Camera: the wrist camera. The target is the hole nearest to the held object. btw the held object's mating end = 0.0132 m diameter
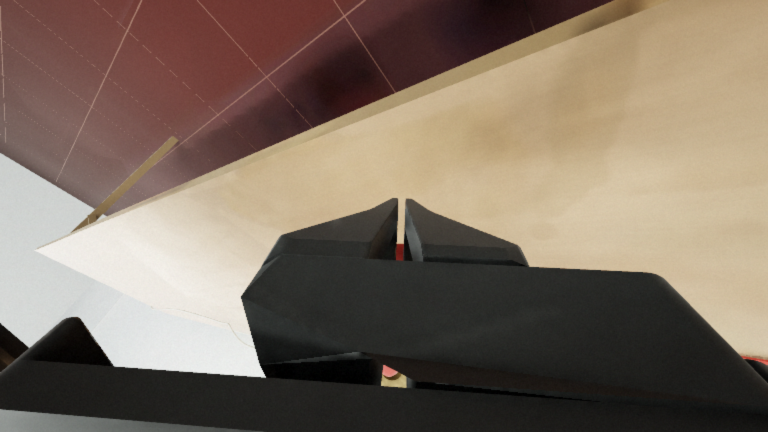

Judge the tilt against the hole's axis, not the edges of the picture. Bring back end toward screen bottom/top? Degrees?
Toward screen bottom, 17°

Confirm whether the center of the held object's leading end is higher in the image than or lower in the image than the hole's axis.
Lower

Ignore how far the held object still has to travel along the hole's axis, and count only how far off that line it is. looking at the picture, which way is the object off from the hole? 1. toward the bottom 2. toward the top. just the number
1

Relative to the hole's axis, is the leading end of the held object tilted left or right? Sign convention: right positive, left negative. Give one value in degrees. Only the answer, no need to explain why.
-1

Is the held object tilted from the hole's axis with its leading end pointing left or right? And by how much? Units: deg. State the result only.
Left, 1°

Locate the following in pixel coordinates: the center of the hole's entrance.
[391, 367]

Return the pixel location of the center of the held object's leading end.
[389, 367]

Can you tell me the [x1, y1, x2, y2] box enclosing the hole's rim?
[380, 355, 403, 380]

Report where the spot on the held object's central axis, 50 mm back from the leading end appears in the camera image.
[394, 321]

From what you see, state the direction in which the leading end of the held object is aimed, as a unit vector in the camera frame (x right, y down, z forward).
[-0.04, 0.78, 0.62]

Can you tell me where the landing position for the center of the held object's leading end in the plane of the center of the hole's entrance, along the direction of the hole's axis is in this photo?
[387, 374]

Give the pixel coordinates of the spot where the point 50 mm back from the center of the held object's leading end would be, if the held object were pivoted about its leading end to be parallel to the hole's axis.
[392, 350]

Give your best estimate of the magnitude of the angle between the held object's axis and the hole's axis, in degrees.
17°
